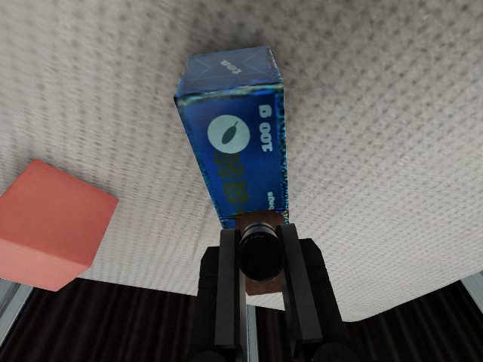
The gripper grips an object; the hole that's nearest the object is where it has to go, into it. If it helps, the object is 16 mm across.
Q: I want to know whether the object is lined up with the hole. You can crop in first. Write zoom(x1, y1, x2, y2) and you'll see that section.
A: zoom(200, 150, 330, 280)
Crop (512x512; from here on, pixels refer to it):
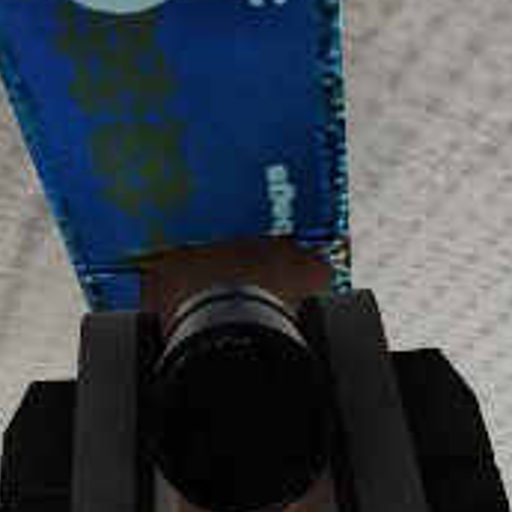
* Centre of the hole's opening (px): [243, 443]
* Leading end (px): [234, 351]
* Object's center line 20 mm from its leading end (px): [236, 374]
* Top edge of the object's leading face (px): [233, 282]
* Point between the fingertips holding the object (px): [238, 418]
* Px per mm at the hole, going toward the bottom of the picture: 8.3
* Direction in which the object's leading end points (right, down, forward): [0.06, 0.12, 0.99]
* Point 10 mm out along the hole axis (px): [241, 447]
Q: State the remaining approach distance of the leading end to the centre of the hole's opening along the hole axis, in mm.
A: Unclear when looking along the axis: probably 4 to 18 mm. A side view would settle it.
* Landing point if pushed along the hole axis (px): [237, 356]
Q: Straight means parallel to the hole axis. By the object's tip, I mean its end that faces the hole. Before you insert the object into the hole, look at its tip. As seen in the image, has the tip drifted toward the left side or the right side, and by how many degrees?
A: The left side, 1.9 degrees
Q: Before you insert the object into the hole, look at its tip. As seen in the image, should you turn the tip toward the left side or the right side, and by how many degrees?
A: The right side, 1.9 degrees
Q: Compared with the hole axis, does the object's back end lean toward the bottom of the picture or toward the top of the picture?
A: Down
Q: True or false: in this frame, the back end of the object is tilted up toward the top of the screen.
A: False
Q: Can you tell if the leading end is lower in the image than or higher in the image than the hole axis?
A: Higher
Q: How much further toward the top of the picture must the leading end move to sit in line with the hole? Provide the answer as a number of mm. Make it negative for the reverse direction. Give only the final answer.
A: -10.9
